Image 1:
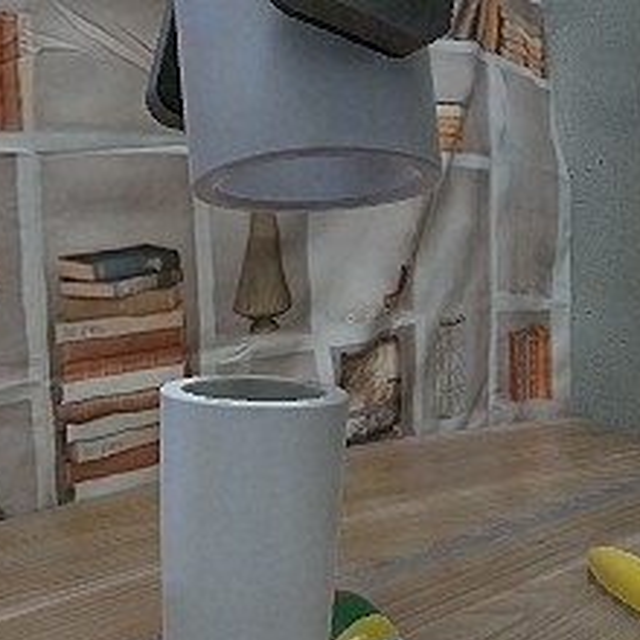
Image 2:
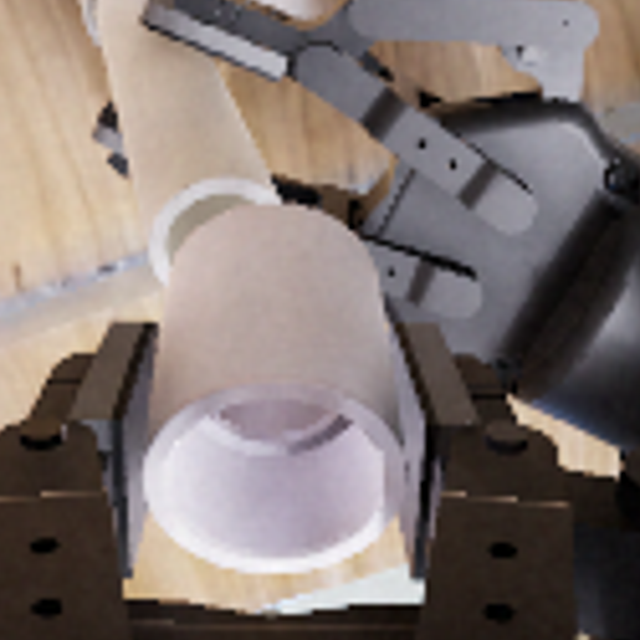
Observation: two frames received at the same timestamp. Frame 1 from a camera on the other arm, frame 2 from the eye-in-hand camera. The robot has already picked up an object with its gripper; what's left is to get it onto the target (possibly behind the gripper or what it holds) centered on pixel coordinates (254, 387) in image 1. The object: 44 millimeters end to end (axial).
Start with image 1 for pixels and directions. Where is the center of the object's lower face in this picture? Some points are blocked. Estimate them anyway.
(317, 186)

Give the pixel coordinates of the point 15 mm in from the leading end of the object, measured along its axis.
(308, 89)

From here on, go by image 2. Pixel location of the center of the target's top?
(220, 244)

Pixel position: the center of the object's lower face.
(272, 294)

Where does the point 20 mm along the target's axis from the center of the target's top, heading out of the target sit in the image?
(240, 302)

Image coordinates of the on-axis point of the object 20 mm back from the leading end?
(273, 371)

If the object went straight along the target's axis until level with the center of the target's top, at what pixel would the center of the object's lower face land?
(239, 208)

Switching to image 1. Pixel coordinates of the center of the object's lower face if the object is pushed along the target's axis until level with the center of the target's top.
(310, 389)

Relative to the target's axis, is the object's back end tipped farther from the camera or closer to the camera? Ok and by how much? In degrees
10 deg farther

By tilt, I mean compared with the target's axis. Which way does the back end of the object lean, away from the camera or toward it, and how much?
Away from the camera, 10 degrees.
